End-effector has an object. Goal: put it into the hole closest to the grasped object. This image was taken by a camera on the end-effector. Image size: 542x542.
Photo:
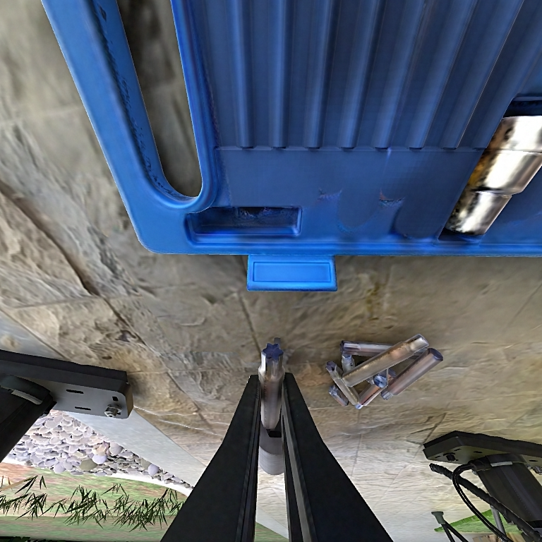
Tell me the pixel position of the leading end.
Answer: x=269, y=419
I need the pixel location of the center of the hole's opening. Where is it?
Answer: x=275, y=424
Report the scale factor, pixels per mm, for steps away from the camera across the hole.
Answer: 2.0
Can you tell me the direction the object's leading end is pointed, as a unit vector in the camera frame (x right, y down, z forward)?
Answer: [-0.02, 0.80, 0.60]
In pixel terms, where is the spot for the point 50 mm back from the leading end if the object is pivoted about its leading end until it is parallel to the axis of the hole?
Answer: x=269, y=374
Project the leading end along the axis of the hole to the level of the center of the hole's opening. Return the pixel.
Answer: x=269, y=420
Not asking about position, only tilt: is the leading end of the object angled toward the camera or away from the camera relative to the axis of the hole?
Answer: Away
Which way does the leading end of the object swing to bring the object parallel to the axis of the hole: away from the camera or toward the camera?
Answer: Toward
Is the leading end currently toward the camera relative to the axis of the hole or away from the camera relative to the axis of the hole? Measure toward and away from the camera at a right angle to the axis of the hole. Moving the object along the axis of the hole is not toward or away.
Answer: Away
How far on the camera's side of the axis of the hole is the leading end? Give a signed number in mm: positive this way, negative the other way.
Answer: -1.9
